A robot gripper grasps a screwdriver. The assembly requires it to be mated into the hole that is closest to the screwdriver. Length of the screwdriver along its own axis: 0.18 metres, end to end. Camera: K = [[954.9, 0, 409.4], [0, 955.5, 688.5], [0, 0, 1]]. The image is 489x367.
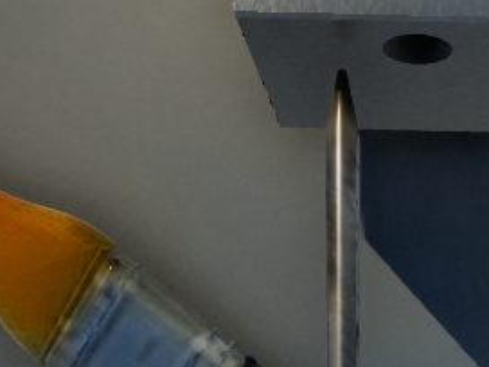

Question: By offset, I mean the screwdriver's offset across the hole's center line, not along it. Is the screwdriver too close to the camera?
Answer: No.
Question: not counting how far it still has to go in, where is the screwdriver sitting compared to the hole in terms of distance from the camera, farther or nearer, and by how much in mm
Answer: farther, 2 mm
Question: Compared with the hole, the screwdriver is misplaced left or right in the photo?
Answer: Left
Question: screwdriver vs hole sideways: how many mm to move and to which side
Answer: 10 mm, right
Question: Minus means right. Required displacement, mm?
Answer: -10 mm
